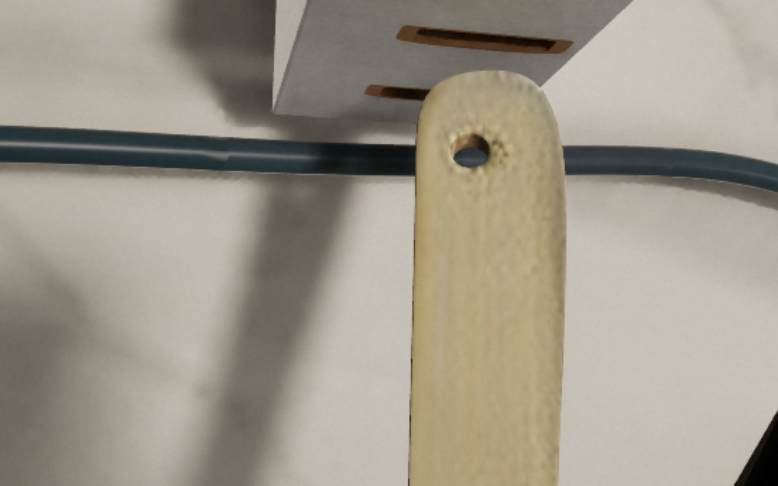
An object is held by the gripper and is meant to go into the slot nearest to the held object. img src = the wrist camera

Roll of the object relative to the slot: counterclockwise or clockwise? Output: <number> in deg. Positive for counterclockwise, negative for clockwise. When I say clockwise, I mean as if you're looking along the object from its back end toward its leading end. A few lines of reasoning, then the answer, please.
Across its leading end, its midline runs from [450, 76] to [524, 75]
Matched to the slot, that would run from [451, 70] to [522, 81]
So it's rolled about 16° counterclockwise
Final answer: 16

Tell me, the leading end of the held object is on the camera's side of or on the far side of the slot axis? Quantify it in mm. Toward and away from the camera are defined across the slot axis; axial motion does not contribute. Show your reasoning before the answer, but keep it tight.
Leading end at [487, 76], slot at [484, 41]
Gap along the axis ≈ 8.2 mm
Pushed straight in, it lands at [486, 36]
Its miss has a component of 4.5 px towards the camera
Scale that way ≈ 1.84 px/mm
Offset = 4.5 / 1.84 = 2.4 mm
Final answer: camera's side, 2.4 mm

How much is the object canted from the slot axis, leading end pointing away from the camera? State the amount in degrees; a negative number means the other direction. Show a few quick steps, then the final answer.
If it were straight, the object would be seen about 71° from end-on
It's seen about 59° from end-on
Its back end leans 71 - 59 = 12° towards the camera, so its leading end points away from the camera
Final answer: 12

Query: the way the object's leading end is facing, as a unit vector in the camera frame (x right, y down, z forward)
[0.01, -0.90, 0.44]

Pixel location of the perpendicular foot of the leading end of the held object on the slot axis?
[484, 80]
